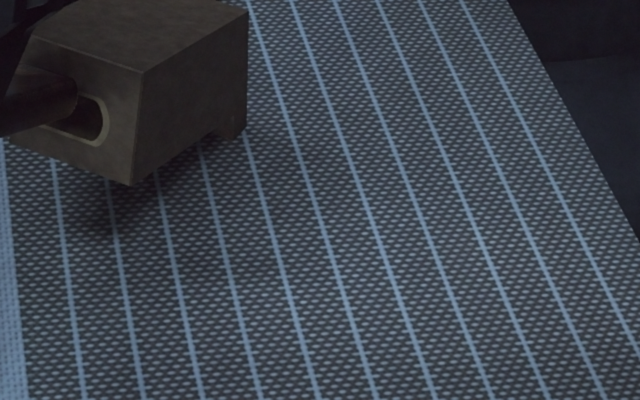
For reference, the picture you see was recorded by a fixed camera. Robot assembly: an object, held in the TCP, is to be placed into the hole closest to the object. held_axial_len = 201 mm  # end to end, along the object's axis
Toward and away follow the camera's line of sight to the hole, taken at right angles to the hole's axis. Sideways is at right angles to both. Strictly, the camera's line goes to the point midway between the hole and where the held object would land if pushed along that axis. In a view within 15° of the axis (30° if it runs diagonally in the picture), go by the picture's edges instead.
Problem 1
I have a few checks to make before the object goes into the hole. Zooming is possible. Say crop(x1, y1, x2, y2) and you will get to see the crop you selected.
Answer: crop(0, 0, 200, 200)
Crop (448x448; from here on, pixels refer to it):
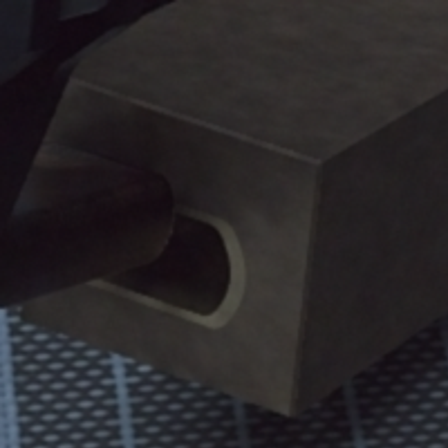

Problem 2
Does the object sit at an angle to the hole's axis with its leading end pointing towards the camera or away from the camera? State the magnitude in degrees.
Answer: Away, 11°

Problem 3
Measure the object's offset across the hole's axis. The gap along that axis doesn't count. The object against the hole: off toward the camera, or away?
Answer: away

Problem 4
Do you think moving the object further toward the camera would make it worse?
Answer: No

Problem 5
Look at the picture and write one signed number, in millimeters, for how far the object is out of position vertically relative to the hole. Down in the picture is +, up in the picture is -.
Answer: -7 mm

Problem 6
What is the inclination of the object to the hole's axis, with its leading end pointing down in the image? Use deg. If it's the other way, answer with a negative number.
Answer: 5

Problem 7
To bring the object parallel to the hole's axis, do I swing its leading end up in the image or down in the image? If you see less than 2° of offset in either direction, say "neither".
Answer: Up
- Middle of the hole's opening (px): (152, 251)
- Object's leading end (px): (106, 198)
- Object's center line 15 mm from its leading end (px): (38, 219)
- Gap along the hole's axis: 1 mm
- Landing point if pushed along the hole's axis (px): (110, 196)
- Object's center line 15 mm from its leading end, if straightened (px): (24, 243)
